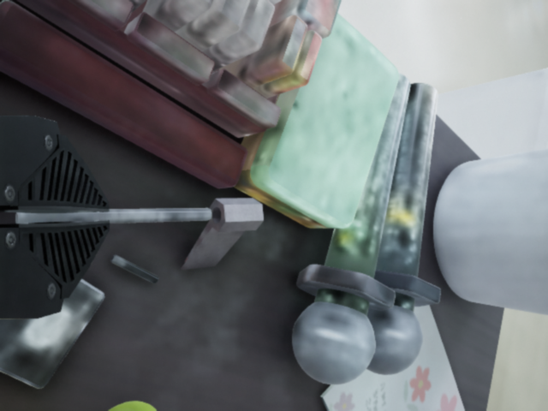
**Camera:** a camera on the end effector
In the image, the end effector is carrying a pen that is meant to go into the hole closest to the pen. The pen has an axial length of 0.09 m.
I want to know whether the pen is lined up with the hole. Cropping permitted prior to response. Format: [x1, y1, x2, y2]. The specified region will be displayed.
[150, 150, 250, 250]
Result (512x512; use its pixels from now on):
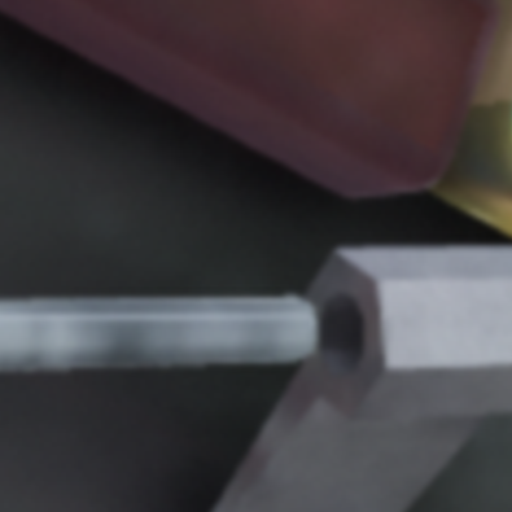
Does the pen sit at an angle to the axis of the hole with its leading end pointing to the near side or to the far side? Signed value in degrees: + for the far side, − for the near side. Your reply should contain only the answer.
0
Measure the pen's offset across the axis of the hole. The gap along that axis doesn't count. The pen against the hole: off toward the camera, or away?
toward the camera
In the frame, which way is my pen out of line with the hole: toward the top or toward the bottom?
top
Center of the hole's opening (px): (341, 334)
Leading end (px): (303, 328)
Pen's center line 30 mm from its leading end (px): (29, 334)
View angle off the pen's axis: 58°
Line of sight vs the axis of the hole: 58°
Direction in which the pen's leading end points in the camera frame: [0.77, -0.01, 0.64]
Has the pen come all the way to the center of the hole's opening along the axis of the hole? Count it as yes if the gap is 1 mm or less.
No
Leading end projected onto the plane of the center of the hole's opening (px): (357, 326)
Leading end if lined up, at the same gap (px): (287, 336)
